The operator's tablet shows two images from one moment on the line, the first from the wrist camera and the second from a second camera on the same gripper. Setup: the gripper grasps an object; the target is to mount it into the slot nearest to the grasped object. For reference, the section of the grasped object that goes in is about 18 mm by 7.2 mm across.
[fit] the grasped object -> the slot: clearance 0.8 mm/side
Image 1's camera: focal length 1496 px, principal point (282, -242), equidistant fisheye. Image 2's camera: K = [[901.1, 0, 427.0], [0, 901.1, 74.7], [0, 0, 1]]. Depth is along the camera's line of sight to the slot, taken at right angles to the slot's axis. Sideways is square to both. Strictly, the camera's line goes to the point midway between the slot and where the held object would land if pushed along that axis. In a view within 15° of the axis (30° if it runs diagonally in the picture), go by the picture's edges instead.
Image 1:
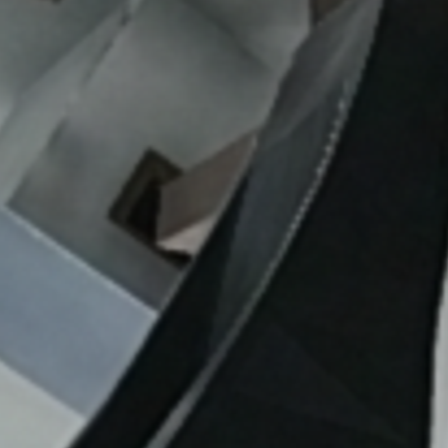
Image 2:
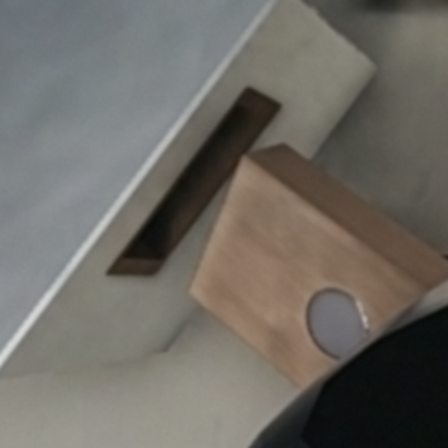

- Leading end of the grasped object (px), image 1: (231, 229)
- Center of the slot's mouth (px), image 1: (209, 239)
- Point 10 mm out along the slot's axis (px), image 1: (248, 219)
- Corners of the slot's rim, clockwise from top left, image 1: (159, 162), (290, 255), (259, 315), (124, 221)
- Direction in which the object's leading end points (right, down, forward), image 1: [-0.40, 0.46, 0.79]
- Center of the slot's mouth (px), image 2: (198, 184)
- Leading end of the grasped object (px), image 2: (234, 216)
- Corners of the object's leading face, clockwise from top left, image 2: (241, 153), (284, 140), (228, 272), (184, 293)
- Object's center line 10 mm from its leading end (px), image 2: (304, 270)
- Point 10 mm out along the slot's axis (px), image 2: (266, 241)
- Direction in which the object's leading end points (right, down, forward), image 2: [-0.79, -0.50, 0.35]
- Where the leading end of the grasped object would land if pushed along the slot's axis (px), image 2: (198, 186)
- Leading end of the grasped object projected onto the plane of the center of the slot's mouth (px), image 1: (210, 240)
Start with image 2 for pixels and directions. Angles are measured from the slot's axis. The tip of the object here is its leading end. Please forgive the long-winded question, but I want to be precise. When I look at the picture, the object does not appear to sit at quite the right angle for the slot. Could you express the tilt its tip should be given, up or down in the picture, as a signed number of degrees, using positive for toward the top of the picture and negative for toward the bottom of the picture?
+2°
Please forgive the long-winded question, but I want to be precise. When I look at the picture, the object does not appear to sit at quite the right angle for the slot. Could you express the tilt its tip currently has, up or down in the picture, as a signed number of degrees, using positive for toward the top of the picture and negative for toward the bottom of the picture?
-2°
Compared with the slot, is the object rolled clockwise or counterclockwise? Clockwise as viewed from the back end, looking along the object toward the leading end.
Counterclockwise
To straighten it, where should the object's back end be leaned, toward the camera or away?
It should be leaned away from the camera.
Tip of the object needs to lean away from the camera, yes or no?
No
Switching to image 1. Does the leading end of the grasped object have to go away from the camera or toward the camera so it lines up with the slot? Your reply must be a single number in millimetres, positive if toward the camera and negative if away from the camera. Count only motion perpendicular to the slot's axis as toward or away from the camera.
0.1
